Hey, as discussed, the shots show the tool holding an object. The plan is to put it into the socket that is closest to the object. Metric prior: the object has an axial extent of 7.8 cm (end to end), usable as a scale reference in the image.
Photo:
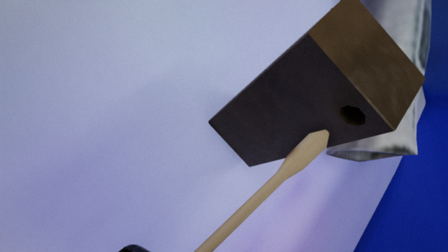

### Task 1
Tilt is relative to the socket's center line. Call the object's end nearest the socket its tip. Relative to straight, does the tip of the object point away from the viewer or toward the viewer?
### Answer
toward
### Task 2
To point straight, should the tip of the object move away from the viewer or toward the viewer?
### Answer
away
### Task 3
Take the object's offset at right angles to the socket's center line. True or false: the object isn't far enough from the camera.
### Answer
False
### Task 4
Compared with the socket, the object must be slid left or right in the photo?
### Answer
Right
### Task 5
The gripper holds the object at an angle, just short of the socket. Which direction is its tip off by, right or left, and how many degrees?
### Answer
Right, 7 degrees
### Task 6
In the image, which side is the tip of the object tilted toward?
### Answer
Right
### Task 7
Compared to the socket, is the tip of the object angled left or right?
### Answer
Right.
